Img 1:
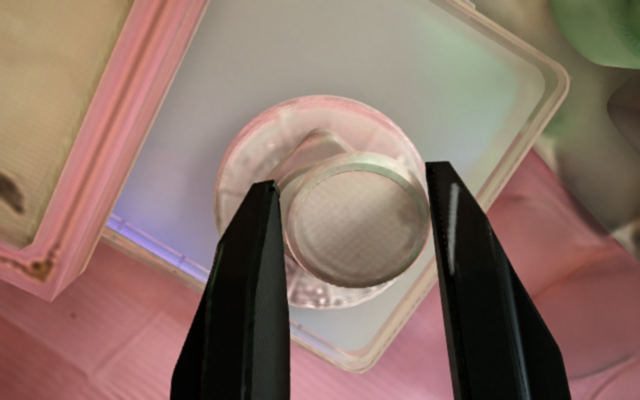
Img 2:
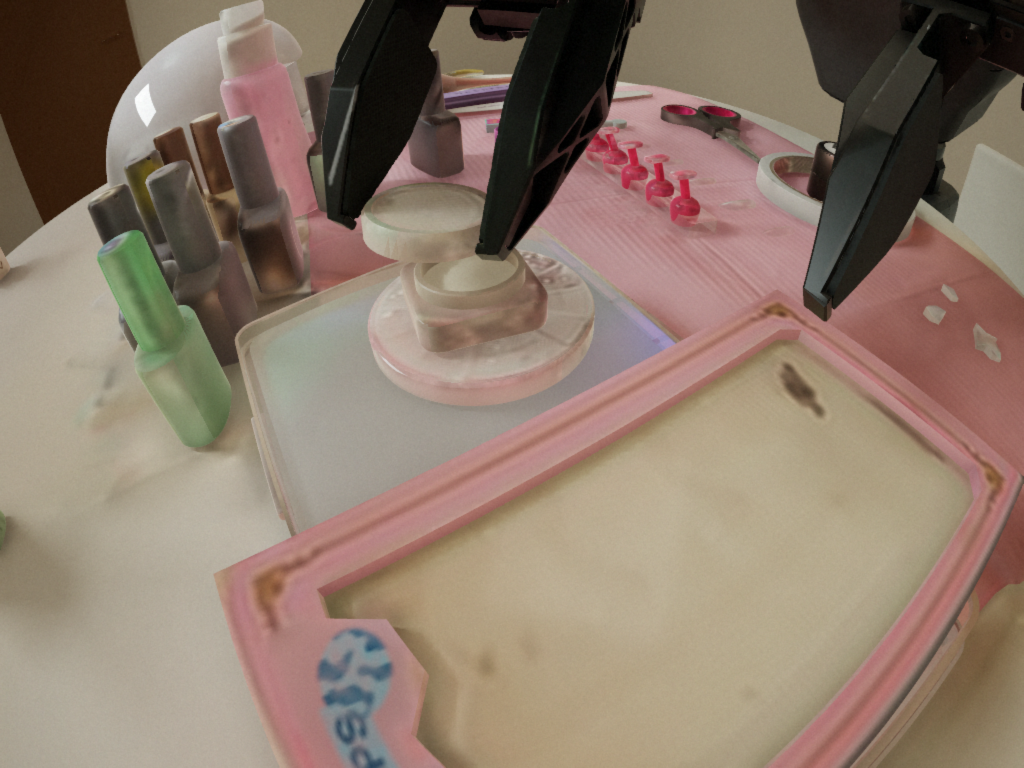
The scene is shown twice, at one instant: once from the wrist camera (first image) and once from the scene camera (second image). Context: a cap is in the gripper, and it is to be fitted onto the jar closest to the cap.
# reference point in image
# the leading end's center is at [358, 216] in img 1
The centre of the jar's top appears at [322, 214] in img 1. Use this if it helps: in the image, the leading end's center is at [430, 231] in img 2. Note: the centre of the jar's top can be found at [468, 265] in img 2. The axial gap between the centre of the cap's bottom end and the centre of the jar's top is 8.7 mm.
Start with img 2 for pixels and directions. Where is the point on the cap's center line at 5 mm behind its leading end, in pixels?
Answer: [430, 211]
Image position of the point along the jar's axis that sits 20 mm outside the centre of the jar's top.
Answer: [460, 186]
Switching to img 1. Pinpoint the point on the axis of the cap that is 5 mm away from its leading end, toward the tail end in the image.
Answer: [357, 225]
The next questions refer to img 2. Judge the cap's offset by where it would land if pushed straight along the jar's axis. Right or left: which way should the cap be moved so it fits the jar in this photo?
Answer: right
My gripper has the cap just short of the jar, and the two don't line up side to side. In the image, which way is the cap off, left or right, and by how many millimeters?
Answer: Left, 8 mm
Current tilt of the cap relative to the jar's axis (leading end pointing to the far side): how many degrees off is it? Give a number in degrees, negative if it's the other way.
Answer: 0
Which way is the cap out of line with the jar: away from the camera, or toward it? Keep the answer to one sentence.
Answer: It is out of line away from the camera.
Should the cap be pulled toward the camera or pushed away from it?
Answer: pulled
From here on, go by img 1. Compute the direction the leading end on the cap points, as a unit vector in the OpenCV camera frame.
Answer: [0.10, -0.34, 0.93]
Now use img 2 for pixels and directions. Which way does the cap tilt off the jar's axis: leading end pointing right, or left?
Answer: left
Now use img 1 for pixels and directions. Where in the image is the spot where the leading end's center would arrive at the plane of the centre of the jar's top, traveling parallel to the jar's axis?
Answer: [356, 205]
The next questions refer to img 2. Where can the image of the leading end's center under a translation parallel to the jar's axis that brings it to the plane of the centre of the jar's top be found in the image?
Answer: [435, 262]
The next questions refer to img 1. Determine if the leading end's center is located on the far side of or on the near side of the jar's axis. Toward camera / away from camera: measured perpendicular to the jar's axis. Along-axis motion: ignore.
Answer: near side
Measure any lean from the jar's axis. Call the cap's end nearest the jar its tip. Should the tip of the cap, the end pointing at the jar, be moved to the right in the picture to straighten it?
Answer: No
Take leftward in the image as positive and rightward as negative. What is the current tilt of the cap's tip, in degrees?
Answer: -5°
